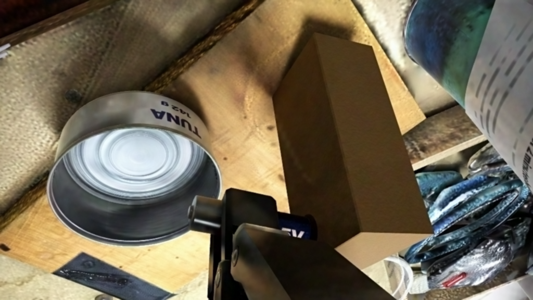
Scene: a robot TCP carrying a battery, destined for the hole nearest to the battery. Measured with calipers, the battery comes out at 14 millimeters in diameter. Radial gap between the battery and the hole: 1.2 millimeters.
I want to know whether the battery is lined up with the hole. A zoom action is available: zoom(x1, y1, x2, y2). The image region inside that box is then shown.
zoom(160, 90, 370, 300)
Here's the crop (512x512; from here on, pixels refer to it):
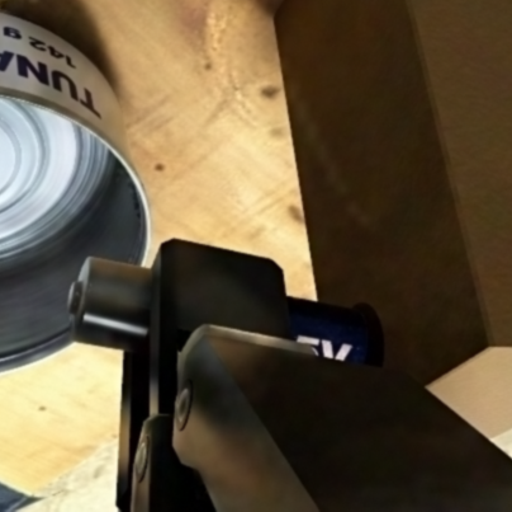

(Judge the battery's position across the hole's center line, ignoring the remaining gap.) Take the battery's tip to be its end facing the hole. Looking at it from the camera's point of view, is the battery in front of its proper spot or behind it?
front

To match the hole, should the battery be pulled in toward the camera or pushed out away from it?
Pushed out

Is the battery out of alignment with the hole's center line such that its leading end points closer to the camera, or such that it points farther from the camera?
closer

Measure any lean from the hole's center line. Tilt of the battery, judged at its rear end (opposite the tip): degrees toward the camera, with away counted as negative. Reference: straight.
-6°

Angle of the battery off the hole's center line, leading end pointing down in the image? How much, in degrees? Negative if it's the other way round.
8

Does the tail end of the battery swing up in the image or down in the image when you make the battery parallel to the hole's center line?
down

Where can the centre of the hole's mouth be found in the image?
[361, 347]

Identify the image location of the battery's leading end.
[352, 349]

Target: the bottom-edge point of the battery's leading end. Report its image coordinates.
[346, 389]

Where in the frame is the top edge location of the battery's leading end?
[357, 309]

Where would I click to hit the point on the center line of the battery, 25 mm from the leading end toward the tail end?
[217, 324]

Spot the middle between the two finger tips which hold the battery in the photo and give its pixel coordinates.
[202, 294]

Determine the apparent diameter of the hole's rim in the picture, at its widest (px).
91

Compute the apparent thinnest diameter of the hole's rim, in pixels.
44

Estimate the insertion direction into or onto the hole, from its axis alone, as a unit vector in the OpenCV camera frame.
[0.92, 0.10, 0.39]

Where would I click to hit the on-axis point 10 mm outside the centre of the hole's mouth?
[312, 346]

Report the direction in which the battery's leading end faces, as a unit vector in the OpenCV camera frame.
[0.94, 0.22, 0.27]

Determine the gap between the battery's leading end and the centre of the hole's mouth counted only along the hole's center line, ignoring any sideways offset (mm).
5

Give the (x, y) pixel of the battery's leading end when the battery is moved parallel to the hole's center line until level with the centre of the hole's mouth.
[376, 349]

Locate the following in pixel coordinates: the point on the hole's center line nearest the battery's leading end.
[337, 347]
